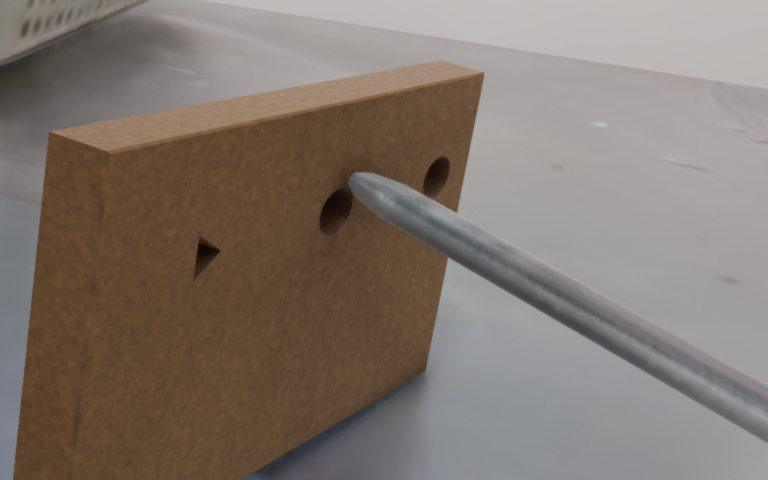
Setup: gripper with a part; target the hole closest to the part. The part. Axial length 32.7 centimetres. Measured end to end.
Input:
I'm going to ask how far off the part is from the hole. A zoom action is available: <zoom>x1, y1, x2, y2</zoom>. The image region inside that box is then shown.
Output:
<zoom>260, 70, 530, 340</zoom>
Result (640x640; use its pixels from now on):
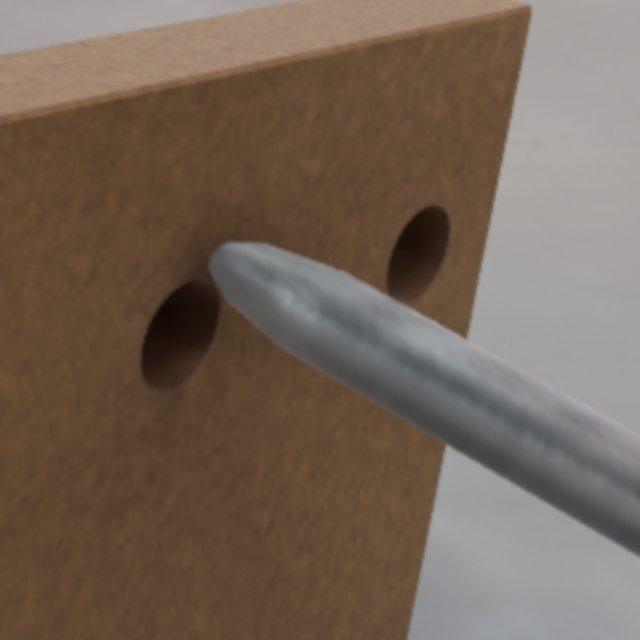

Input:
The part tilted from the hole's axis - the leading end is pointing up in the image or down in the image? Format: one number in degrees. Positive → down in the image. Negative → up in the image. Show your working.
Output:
Leading end at x=222, y=258
50 mm back along its center line: x=566, y=451
If it were straight, that would be at x=599, y=379
The difference has a component of 78.6 px down in the image
At about 8.85 px/mm, that's 78.6 / 8.85 = 8.9 mm
Its rear end leans asin(8.9 / 50) = 10° that way, so its leading end points up in the image
Final answer: -10

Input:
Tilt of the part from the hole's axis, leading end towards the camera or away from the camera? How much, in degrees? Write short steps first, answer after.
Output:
If it were straight, the part would be seen about 63° from end-on
It's seen about 63° from end-on
Its rear end leans 63 - 63 = 0°
Final answer: 0 degrees

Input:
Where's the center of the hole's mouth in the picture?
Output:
x=180, y=335

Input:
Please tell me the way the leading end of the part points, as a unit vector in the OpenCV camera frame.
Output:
[-0.79, -0.46, 0.42]

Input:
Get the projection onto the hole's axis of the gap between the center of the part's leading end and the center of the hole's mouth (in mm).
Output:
2.1 mm

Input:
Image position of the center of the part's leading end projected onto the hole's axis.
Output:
x=195, y=340

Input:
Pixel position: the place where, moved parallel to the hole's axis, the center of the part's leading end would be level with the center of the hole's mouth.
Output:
x=207, y=253
